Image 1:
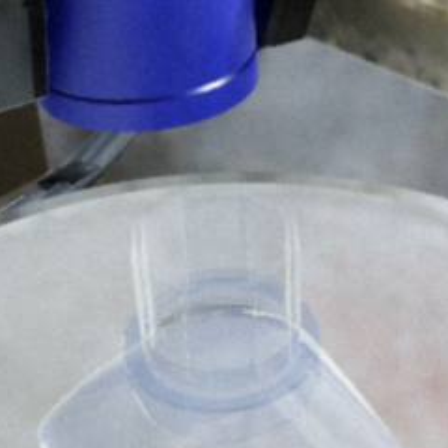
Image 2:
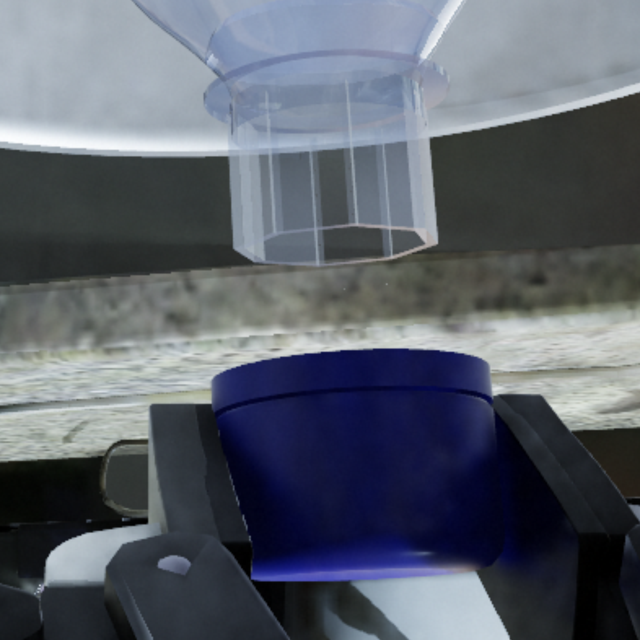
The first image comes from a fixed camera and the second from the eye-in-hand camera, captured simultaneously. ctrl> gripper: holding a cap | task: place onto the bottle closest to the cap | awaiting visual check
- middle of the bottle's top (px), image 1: (215, 236)
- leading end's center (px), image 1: (148, 81)
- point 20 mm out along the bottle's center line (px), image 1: (206, 112)
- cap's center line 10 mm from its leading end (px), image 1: (139, 12)
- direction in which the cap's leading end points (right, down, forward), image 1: [0.06, 0.76, 0.64]
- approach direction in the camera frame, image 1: [0.03, 0.73, 0.68]
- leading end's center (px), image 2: (348, 376)
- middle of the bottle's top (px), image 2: (336, 247)
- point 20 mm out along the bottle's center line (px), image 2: (346, 404)
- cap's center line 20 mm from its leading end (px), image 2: (362, 556)
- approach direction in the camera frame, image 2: [-0.03, -0.97, 0.25]
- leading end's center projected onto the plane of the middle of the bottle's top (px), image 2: (338, 220)
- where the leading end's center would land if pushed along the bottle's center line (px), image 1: (161, 191)

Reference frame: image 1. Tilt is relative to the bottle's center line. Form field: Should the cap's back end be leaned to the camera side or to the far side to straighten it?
The back end should be leaned 3° to the camera side.

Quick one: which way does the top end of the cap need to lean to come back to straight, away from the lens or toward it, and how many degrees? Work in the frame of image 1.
Toward the lens, 3°

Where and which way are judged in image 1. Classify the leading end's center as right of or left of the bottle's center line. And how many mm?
left, 7 mm

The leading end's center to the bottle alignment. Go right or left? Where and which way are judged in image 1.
right

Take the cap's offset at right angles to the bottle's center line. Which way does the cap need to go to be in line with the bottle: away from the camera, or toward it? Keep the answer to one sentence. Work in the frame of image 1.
It needs to go toward the camera.

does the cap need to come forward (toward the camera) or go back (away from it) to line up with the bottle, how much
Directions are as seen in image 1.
forward, 13 mm
